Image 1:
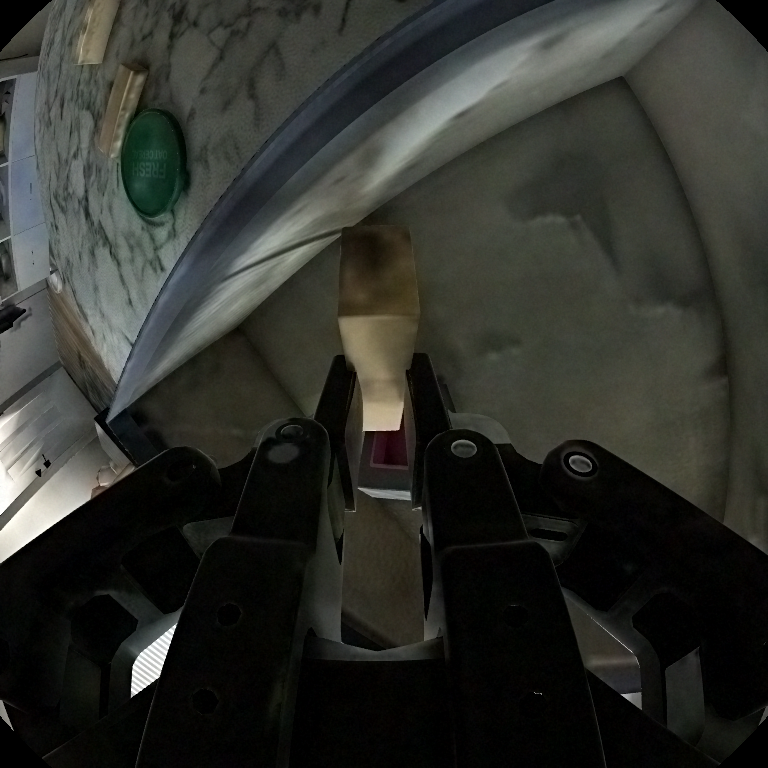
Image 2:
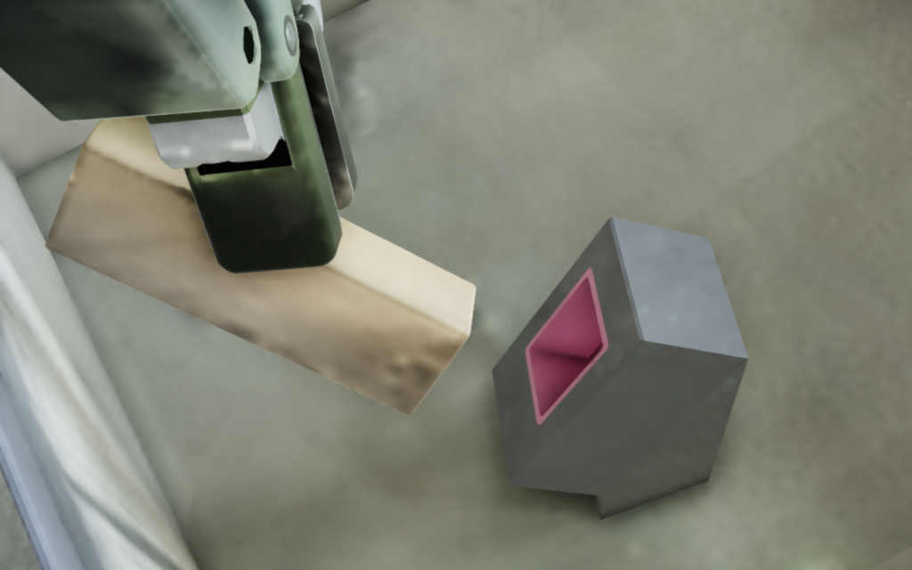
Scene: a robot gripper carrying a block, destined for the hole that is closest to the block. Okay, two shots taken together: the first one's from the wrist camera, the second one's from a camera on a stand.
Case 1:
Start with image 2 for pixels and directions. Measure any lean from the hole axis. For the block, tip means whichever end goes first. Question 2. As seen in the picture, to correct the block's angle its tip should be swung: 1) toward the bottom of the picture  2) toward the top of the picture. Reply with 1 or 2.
2
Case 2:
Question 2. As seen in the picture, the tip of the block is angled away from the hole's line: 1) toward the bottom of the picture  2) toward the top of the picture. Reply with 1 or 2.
1
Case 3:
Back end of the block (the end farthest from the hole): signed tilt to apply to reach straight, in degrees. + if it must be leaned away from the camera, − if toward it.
-8°
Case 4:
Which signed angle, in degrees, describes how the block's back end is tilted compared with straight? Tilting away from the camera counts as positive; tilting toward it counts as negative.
+8°
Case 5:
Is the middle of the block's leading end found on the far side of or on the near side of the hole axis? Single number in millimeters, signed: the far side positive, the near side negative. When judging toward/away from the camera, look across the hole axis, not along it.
4.2
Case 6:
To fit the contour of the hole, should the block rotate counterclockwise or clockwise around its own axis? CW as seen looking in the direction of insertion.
clockwise
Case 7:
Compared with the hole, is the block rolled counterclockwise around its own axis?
yes
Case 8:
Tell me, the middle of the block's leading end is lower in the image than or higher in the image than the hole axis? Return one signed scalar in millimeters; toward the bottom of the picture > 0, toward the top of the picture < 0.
4.4
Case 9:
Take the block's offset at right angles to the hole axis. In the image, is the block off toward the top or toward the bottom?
Bottom
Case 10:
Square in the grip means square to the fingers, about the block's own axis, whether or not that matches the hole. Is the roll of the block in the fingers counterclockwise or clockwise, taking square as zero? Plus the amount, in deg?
counterclockwise, 2°
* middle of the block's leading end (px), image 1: (378, 400)
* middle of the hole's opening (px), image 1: (394, 436)
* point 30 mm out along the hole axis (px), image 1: (372, 408)
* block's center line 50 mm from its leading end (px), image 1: (372, 332)
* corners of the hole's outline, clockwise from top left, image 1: (380, 409), (416, 409), (410, 465), (372, 463)
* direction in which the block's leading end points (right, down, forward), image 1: [0.01, 0.40, 0.92]
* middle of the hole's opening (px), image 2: (563, 348)
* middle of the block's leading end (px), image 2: (444, 351)
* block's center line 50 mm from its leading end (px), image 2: (205, 239)
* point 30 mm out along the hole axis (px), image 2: (424, 325)
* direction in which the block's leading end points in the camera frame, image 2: [0.88, 0.43, 0.23]
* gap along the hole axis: 23.5 mm
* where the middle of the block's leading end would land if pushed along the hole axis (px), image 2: (550, 368)
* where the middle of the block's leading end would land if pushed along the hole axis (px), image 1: (394, 423)
